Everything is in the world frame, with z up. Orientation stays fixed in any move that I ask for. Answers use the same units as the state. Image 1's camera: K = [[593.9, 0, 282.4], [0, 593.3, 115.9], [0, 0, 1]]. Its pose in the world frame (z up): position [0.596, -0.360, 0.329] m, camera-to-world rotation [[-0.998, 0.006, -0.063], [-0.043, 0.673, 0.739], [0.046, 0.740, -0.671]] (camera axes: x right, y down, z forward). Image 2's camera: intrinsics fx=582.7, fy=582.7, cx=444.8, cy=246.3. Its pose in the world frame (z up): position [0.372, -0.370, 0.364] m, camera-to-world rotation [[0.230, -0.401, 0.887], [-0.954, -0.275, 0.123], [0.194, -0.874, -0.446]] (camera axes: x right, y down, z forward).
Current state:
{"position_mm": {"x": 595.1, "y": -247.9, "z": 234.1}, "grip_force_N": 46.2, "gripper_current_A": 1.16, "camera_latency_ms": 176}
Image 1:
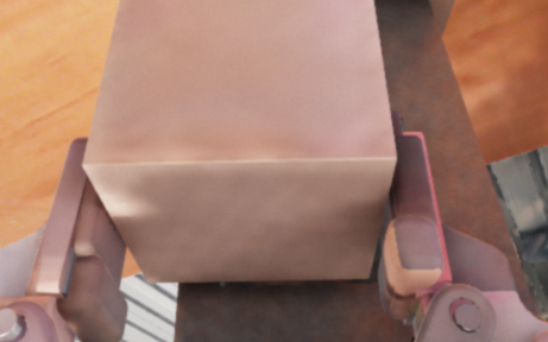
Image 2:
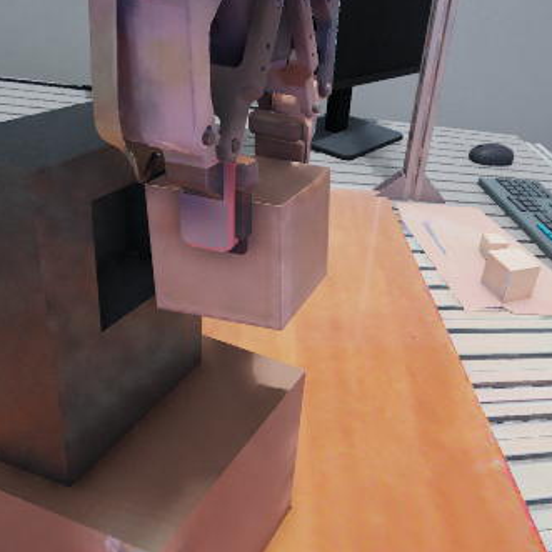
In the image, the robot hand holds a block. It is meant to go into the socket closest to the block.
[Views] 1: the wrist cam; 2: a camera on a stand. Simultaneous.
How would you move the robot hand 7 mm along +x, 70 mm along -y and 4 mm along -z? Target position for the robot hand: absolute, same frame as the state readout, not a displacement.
{"x": 602.1, "y": -317.9, "z": 230.1}
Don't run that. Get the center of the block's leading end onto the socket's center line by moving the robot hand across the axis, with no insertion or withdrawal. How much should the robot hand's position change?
{"x": -19.4, "y": 0.0, "z": -2.0}
